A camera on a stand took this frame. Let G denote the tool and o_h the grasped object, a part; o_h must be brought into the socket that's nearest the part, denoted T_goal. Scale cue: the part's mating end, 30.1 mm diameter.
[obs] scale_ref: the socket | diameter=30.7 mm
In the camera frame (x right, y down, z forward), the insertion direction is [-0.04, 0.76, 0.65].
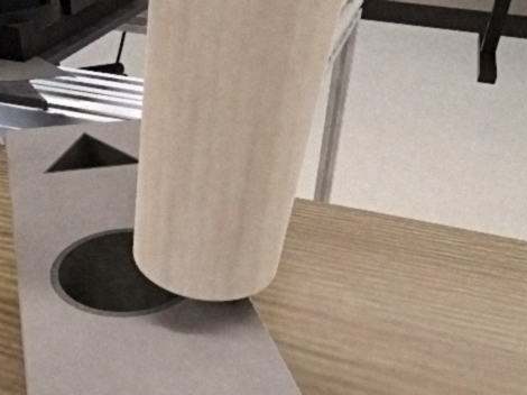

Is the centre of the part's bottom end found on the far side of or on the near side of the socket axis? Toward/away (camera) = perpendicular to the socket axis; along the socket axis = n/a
Near side
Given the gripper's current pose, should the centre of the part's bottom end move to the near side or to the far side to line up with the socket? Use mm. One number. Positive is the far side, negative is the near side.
9.5
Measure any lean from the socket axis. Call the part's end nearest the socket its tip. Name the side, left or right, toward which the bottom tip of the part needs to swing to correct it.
right
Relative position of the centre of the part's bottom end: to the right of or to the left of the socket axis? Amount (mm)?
16.8 mm right
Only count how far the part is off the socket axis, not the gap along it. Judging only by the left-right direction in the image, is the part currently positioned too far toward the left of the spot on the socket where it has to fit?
No
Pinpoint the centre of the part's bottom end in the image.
(205, 258)
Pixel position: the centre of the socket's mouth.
(127, 268)
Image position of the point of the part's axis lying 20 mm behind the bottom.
(218, 169)
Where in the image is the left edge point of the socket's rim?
(57, 270)
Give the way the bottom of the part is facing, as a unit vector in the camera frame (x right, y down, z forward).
[-0.14, 0.77, 0.63]
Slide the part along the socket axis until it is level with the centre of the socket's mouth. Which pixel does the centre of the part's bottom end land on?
(204, 292)
